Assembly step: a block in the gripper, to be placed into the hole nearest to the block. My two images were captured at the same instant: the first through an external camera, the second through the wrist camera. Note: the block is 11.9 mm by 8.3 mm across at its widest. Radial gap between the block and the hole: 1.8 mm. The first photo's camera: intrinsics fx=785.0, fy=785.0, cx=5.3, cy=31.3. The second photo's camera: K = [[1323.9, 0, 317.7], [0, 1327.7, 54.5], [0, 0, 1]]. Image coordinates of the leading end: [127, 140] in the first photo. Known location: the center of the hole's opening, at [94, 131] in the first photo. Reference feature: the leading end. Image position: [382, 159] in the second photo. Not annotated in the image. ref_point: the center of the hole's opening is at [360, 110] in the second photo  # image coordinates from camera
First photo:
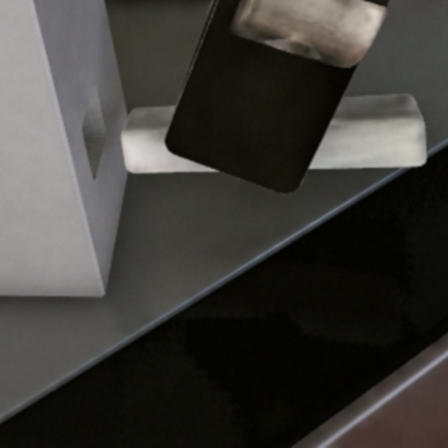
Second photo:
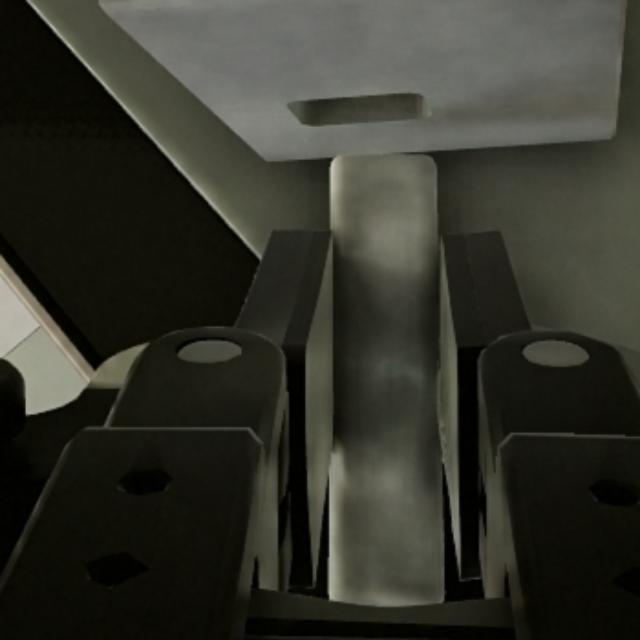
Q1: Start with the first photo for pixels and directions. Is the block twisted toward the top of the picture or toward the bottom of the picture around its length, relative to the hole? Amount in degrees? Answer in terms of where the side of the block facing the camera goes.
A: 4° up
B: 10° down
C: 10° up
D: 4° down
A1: C
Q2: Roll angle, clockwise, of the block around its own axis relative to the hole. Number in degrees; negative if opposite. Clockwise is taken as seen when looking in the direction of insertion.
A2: +10
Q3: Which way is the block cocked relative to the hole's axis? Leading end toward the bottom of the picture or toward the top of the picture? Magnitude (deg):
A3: 1° up
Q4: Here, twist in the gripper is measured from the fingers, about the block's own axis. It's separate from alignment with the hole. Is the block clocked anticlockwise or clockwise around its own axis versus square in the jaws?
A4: Clockwise
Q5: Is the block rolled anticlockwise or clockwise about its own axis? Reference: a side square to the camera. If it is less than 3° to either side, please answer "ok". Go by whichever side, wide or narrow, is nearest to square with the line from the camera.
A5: Anticlockwise
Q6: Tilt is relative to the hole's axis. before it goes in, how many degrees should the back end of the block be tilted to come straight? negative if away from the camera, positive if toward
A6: -2°
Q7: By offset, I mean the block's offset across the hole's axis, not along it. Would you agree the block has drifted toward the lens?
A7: No
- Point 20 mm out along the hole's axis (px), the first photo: [208, 124]
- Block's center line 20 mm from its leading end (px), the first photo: [242, 135]
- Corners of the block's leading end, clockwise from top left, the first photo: [129, 105], [136, 146], [125, 176], [118, 132]
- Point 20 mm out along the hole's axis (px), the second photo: [366, 287]
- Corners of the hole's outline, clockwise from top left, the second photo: [282, 101], [421, 91], [433, 118], [304, 127]
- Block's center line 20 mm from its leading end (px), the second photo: [383, 337]
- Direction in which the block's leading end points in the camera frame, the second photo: [0.01, -0.96, 0.29]
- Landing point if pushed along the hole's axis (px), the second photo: [381, 116]
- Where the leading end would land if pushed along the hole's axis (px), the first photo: [99, 141]
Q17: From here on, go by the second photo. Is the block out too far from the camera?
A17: Yes
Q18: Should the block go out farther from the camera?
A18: No
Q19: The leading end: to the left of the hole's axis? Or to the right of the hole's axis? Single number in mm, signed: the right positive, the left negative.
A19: +2
